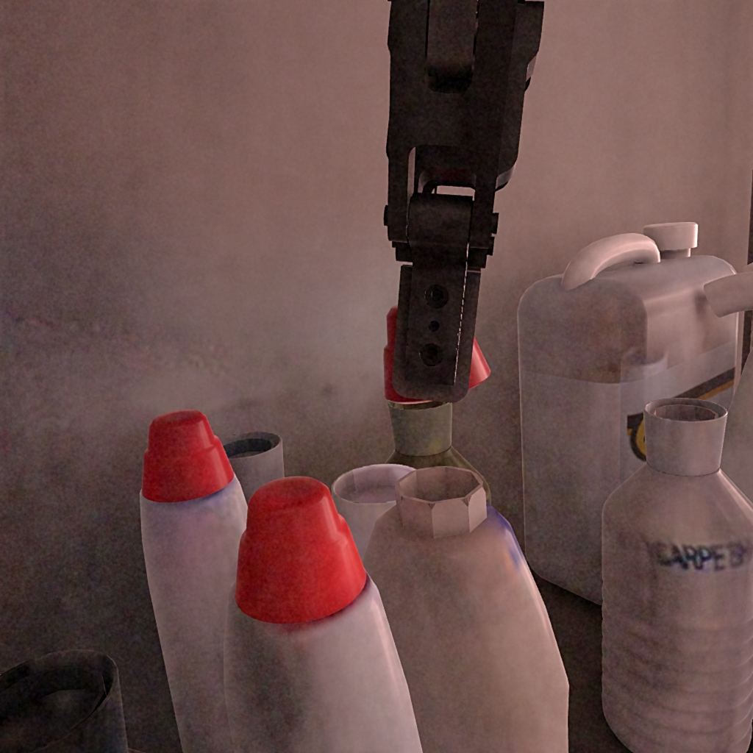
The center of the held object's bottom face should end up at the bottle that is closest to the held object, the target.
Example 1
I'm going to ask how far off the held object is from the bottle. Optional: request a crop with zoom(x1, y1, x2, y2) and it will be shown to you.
zoom(310, 310, 540, 540)
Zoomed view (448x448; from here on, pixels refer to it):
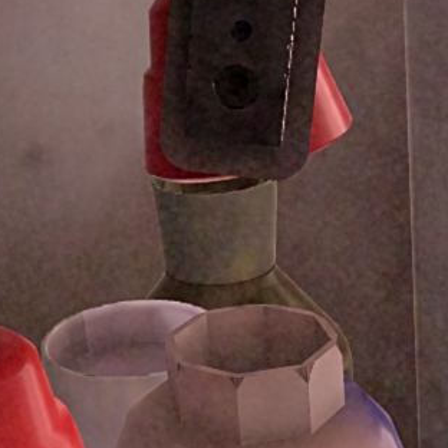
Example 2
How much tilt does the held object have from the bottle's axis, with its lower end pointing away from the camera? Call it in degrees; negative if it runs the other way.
-1
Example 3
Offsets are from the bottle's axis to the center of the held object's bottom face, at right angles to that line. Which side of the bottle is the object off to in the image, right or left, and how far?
Right, 1.7 mm
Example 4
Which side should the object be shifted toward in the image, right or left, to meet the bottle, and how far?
Left, 1.7 mm
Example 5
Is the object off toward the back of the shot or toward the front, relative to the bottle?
Toward the back
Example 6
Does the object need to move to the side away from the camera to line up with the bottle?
No
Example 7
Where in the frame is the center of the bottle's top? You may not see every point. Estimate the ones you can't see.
[251, 337]
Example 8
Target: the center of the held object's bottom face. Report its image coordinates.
[248, 147]
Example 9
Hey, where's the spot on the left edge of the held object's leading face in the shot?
[146, 170]
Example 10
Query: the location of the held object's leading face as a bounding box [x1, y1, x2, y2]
[146, 113, 353, 185]
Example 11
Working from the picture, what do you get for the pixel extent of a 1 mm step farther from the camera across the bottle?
2.6
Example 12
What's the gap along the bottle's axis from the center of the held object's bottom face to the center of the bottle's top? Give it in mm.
28.1 mm
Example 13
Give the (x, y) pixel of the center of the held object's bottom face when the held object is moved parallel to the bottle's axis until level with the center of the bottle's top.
[259, 304]
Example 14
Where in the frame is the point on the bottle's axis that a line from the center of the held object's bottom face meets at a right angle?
[239, 171]
